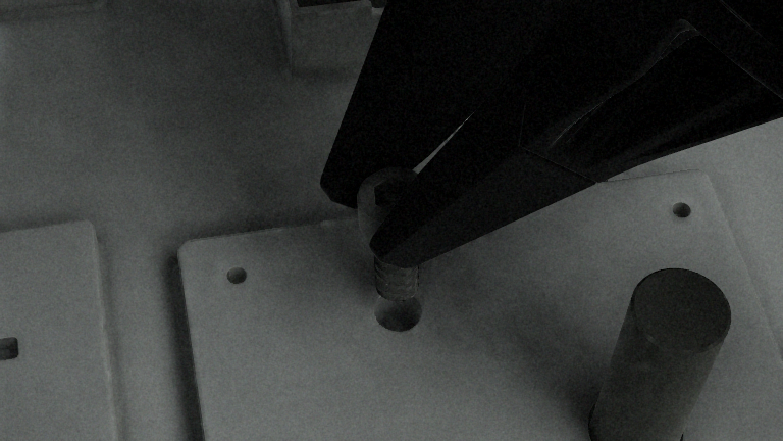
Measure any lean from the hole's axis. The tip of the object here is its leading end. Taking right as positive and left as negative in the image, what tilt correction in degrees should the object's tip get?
-3.8°
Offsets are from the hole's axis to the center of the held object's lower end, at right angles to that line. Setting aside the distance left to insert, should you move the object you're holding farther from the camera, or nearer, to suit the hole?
Nearer
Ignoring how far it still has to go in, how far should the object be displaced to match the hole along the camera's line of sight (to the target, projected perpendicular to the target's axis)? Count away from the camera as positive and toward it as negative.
-2 mm
